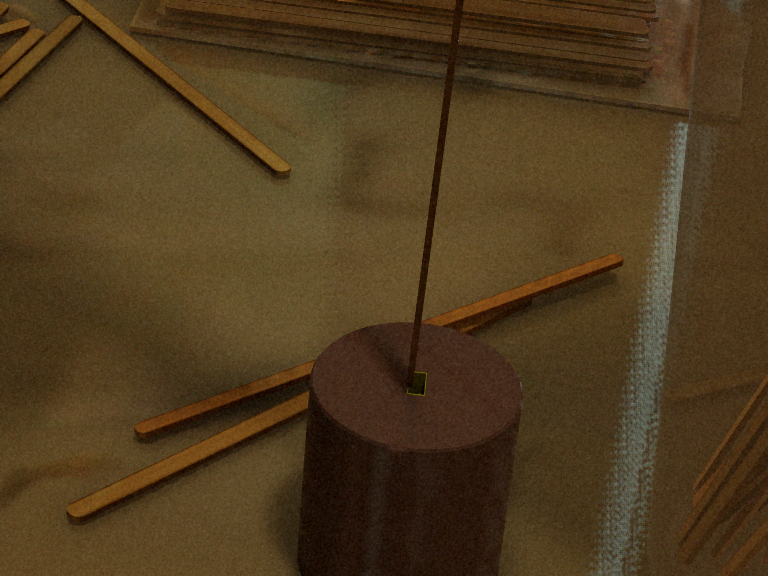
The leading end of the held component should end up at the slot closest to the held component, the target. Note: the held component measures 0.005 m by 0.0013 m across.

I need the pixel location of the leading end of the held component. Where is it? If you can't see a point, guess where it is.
[409, 385]
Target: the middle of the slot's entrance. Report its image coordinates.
[417, 383]
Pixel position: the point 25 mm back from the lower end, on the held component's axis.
[423, 274]
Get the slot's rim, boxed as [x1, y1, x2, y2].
[407, 371, 426, 394]
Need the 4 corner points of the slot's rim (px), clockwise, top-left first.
[410, 371], [426, 373], [424, 394], [407, 393]
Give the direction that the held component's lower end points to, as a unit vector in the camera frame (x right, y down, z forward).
[-0.10, 0.84, 0.53]
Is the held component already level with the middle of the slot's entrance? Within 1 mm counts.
yes
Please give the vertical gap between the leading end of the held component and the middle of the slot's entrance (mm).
0.3
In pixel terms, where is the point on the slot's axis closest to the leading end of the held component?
[417, 382]
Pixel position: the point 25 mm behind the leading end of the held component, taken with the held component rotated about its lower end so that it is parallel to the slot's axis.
[420, 276]
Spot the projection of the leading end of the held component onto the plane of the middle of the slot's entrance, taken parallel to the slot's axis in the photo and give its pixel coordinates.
[409, 386]
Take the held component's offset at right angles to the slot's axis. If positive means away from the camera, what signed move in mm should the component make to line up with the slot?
+1.3 mm
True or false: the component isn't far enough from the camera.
True
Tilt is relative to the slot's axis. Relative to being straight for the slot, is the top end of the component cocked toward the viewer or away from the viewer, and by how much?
Away from the viewer, 2°
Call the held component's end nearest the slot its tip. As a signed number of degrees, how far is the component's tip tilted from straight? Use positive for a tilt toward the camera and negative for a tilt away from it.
+2°
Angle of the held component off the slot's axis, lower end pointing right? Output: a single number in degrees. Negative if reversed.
-1
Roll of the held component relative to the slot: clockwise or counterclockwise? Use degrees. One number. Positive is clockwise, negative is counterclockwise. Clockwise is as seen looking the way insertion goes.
1
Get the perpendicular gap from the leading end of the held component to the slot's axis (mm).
1.9
